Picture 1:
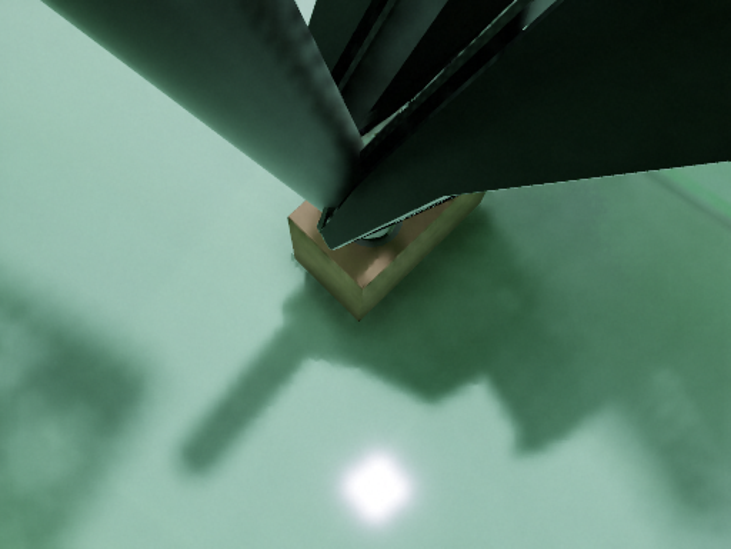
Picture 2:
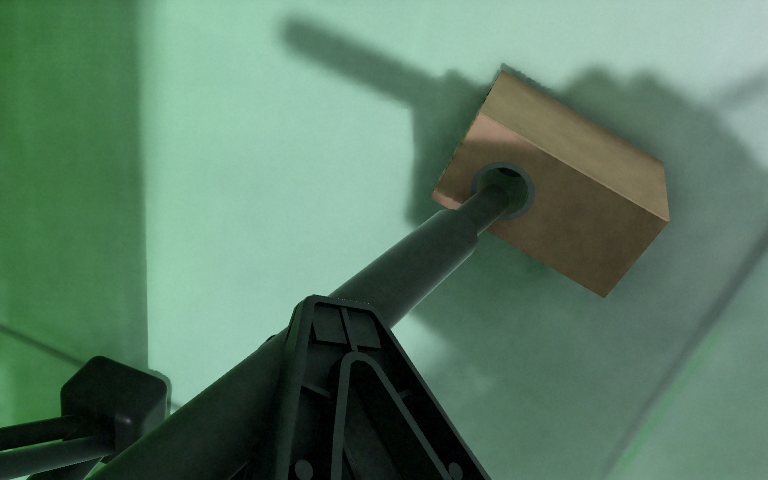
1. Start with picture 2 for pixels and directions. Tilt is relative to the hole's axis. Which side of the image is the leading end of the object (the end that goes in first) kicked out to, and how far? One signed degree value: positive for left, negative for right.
-15°
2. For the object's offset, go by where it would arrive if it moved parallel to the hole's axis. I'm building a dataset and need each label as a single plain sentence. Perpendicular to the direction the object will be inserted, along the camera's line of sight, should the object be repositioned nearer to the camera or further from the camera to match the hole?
It should be repositioned nearer to the camera.
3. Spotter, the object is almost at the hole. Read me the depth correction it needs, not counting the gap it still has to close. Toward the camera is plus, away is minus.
+1.7 mm
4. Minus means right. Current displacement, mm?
1.0 mm
